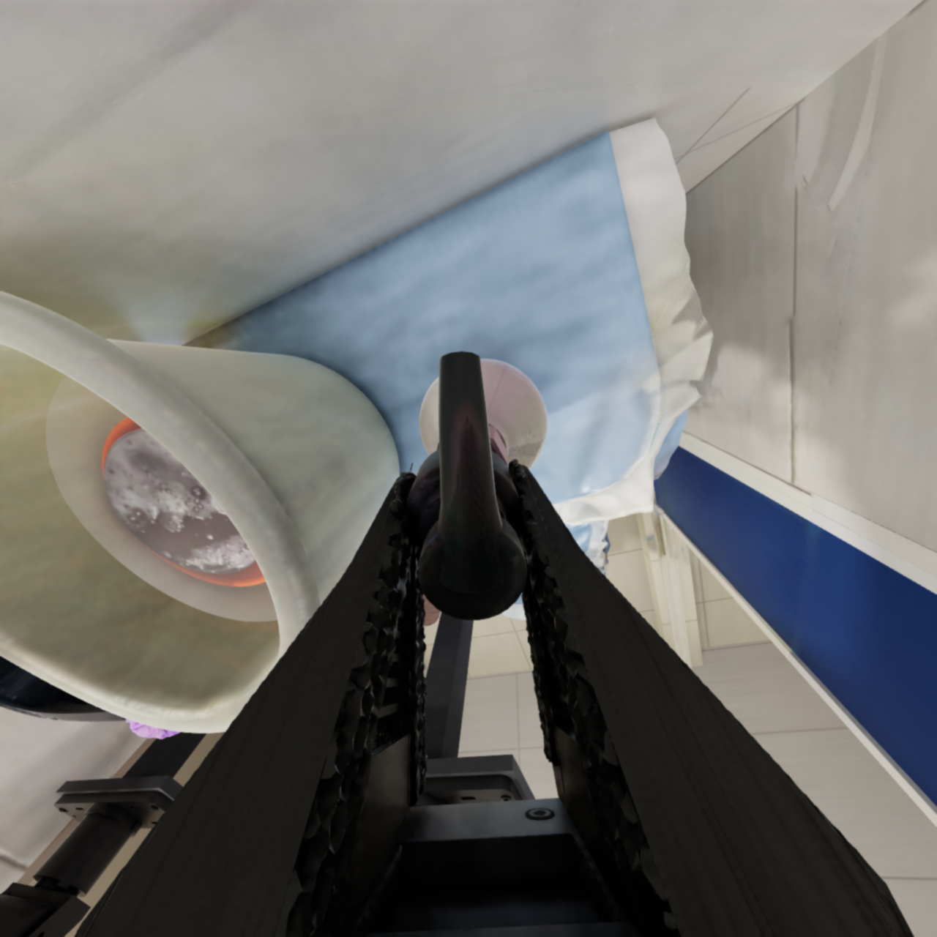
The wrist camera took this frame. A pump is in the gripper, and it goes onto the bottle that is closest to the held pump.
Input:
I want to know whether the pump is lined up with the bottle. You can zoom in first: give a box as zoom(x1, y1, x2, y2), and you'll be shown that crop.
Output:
zoom(340, 380, 620, 660)
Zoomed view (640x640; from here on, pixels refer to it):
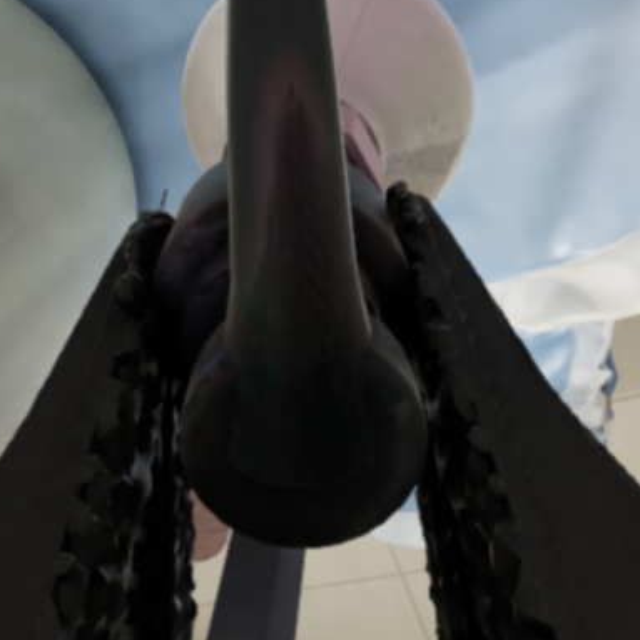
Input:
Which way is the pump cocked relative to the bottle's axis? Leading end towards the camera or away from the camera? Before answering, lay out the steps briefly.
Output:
Leading end at (285, 255)
30 mm back along its center line: (283, 378)
If it were straight, that would be at (246, 400)
The difference has a component of 28.3 px towards the camera
At about 8.61 px/mm, that's 28.3 / 8.61 = 3.3 mm
Its back end leans asin(3.3 / 30) = 6° that way, so its leading end points away from the camera
=> Away
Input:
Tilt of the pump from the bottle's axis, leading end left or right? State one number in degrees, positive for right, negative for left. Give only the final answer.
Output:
-5
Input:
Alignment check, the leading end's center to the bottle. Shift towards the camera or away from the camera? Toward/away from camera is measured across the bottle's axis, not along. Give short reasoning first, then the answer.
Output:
Leading end at (285, 255), bottle at (294, 198)
Gap along the axis ≈ 11.1 mm
Pushed straight on, it lands at (294, 221)
Its miss has a component of 22.5 px away from the camera
Scale that way ≈ 6.18 px/mm
Offset = 22.5 / 6.18 = 3.6 mm
=> Towards
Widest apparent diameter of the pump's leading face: 227 px
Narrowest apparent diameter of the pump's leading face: 213 px
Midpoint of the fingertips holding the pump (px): (282, 225)
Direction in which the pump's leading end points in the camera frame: [-0.01, -0.31, 0.95]
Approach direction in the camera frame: [0.11, -0.39, 0.92]
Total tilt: 8°
